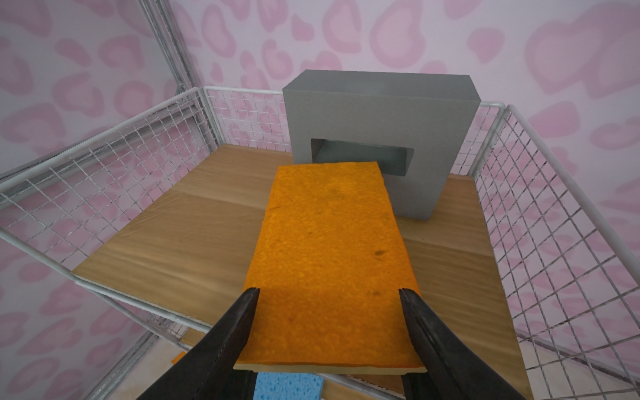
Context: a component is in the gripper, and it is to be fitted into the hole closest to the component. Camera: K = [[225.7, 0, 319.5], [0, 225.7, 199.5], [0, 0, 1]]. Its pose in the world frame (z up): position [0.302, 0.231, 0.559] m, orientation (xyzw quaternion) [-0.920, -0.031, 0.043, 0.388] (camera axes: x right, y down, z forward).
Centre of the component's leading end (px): [327, 172]
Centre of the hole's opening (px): [358, 157]
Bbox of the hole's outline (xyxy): [310, 136, 414, 177]
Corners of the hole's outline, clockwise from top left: [310, 136], [414, 148], [406, 177], [312, 163]
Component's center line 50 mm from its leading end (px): [327, 225]
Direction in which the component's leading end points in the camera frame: [0.02, -0.66, 0.75]
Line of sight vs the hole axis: 34°
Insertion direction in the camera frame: [0.30, -0.68, 0.67]
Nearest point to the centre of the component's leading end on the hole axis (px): [353, 170]
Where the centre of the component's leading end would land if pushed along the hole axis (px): [333, 159]
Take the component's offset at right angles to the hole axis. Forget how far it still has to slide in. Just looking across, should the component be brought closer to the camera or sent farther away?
closer
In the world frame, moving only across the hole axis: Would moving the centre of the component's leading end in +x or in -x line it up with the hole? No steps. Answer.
+x
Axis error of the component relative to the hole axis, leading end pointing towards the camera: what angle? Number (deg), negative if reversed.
-8
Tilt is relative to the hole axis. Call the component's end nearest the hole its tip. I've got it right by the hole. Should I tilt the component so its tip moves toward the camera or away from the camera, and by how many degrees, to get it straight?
Tip toward the camera, 8°
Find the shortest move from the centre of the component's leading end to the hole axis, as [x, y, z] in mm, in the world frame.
[18.1, -4.0, 4.9]
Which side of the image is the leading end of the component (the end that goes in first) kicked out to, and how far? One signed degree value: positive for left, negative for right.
15°
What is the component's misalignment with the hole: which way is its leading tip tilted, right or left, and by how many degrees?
Left, 15 degrees
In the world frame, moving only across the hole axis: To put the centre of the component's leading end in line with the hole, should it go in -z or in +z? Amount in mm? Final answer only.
+z, 4.9 mm
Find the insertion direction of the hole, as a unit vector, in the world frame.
[0.22, 0.98, 0.00]
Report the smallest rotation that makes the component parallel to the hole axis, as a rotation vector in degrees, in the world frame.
[3, -1, -17]
